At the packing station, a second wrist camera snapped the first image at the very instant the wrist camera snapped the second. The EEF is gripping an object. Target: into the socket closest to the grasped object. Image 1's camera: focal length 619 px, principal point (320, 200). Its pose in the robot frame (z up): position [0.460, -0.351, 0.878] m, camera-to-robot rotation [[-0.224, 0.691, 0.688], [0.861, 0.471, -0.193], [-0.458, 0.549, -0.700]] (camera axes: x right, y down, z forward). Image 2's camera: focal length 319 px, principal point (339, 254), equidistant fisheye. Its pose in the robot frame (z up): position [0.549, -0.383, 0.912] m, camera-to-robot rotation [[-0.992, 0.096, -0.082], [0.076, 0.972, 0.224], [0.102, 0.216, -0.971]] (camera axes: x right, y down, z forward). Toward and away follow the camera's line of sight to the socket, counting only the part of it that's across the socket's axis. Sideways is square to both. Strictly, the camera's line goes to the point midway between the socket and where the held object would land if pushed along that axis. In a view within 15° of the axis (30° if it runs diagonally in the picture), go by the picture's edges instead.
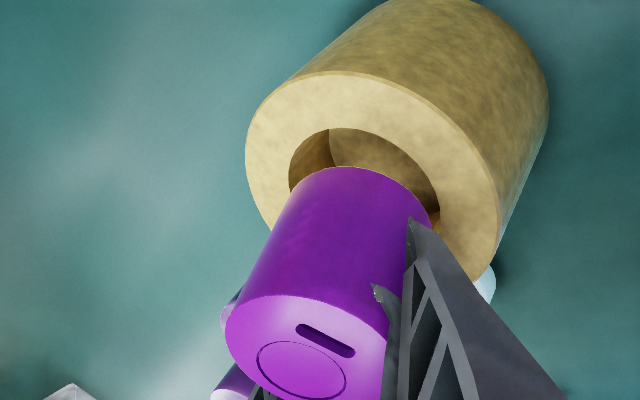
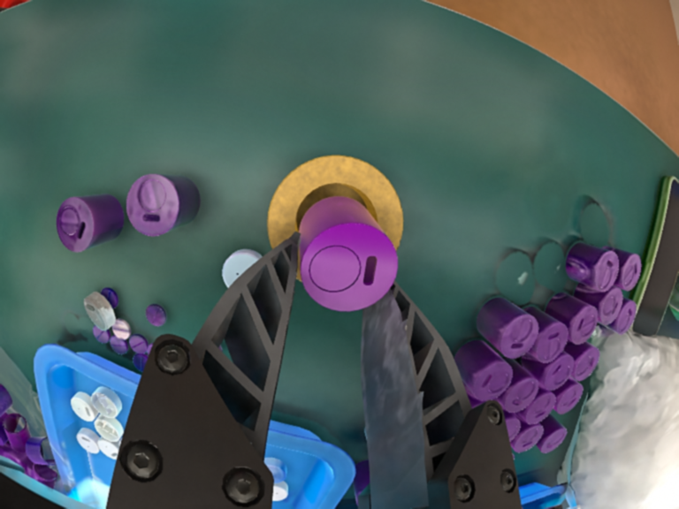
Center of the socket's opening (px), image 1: (360, 201)
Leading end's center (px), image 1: (357, 226)
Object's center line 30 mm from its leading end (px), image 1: (310, 359)
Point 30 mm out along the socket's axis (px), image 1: (280, 308)
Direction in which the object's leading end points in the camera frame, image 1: [0.27, -0.62, 0.73]
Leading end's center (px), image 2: (337, 232)
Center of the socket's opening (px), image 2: (336, 224)
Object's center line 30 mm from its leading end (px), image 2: (350, 270)
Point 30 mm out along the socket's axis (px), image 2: (346, 238)
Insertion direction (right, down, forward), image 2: [-0.10, -0.22, 0.97]
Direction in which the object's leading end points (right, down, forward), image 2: [-0.13, -0.40, 0.91]
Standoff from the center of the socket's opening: 5.6 mm
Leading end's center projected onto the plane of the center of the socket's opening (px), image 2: (335, 230)
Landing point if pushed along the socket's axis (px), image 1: (369, 209)
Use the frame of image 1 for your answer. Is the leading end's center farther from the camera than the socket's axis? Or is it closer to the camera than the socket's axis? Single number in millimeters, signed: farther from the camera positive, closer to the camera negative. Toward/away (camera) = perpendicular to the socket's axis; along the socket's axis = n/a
0.2
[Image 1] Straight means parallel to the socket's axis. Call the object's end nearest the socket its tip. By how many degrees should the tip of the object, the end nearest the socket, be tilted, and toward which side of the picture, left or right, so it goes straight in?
11° to the right
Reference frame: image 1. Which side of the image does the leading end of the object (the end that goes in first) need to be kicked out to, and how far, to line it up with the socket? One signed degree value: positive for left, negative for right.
-11°
